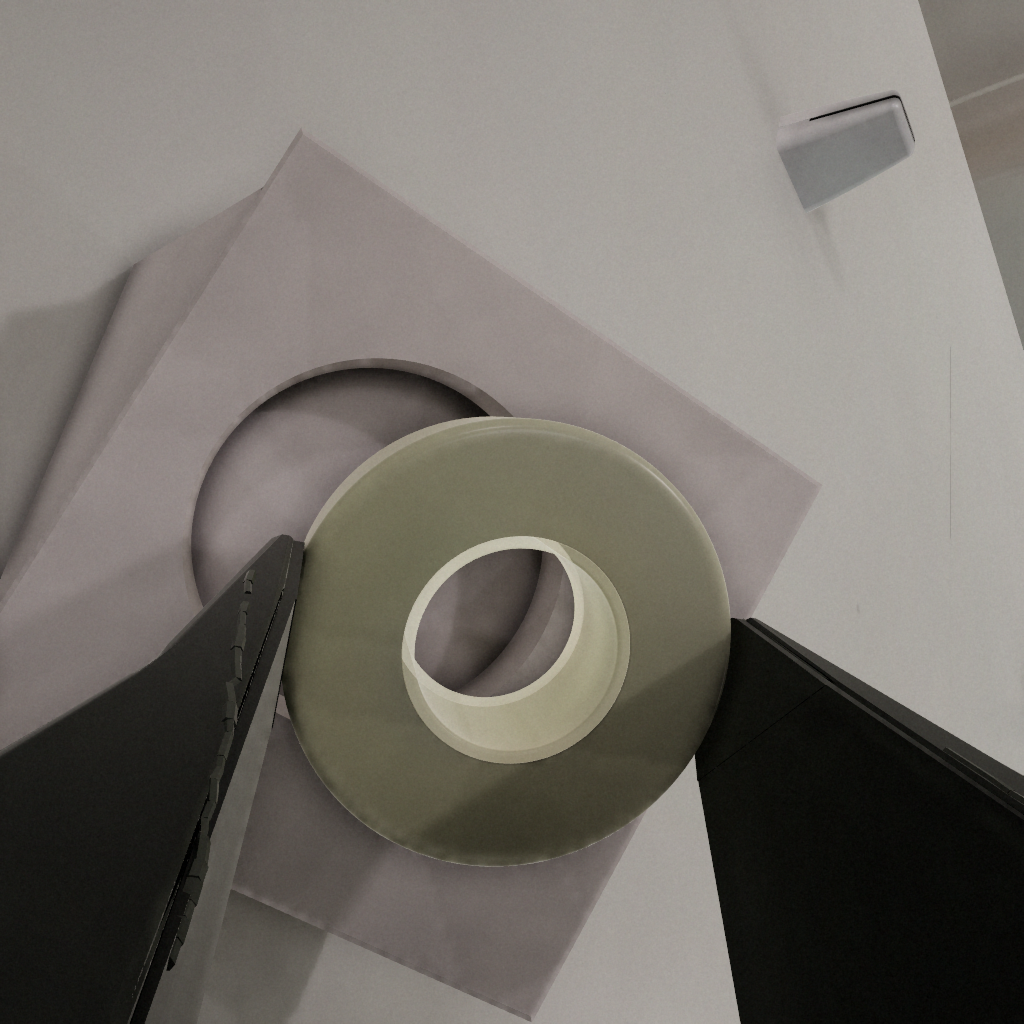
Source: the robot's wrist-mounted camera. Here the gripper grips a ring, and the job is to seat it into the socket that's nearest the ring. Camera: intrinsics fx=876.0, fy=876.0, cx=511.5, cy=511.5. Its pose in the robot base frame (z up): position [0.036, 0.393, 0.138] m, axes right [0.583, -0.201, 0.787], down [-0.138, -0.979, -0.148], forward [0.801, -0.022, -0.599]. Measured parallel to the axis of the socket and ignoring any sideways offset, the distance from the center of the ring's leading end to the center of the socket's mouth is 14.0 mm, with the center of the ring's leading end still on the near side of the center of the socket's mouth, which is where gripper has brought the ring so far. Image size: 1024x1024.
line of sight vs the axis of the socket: 8°
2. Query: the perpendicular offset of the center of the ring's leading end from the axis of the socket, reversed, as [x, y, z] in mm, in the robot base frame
[-7.9, 8.7, -5.7]
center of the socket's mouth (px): [384, 549]
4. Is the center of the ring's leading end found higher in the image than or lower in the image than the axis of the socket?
lower
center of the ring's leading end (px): [489, 611]
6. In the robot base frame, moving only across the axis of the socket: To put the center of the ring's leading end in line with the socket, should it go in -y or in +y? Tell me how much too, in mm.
+y, 9 mm
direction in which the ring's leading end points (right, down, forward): [-0.19, -0.12, 0.97]
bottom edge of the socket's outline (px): [385, 736]
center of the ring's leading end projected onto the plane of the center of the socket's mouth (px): [466, 596]
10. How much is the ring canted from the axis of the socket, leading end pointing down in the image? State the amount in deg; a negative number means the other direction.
-4
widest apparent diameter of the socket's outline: 384 px
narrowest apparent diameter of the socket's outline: 376 px
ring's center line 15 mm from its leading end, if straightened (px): [521, 633]
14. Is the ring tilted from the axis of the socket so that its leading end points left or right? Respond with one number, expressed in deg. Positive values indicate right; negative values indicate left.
+3
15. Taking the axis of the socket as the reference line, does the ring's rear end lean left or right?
left
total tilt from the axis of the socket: 6°
